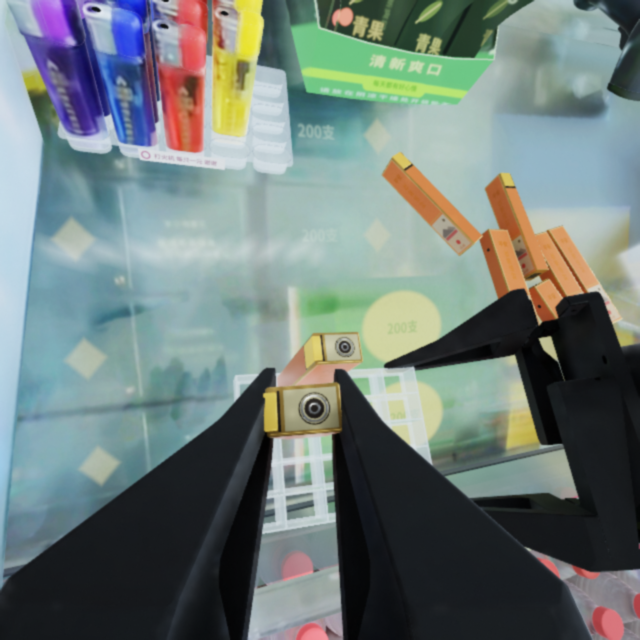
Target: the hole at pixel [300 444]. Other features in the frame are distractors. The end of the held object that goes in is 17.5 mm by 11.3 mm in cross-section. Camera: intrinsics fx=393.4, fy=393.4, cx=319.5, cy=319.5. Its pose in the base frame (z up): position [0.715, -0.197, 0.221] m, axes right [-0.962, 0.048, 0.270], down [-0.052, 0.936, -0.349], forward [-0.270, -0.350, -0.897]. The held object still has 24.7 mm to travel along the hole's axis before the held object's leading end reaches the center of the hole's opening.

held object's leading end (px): (305, 424)
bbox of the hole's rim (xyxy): [280, 428, 321, 461]
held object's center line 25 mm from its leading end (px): (305, 421)
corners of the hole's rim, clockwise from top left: (280, 432), (318, 428), (321, 456), (282, 461)
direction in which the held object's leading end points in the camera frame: [-0.03, 0.30, 0.95]
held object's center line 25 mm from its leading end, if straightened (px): (321, 416)
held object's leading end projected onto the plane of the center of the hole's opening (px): (293, 429)
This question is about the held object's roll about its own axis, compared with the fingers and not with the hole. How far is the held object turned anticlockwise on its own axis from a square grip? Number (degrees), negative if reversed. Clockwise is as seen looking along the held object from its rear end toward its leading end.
5.8
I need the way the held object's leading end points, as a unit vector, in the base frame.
[-0.24, -0.06, -0.97]
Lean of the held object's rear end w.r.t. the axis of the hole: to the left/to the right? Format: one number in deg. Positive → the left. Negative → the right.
13.9
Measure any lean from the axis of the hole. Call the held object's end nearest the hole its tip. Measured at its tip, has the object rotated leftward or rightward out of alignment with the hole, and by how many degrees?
Rightward, 13.9°
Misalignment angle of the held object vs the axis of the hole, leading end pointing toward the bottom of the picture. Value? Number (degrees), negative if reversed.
-4.1
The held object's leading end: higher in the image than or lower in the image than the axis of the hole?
higher
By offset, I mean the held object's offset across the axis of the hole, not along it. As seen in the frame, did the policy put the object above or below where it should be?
Above
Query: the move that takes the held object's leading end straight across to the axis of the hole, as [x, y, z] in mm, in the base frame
[-3.5, 6.9, 0.0]
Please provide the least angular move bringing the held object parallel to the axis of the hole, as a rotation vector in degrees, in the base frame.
[3, -14, 0]
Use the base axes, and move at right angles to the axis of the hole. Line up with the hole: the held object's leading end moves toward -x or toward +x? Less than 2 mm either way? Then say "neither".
-x
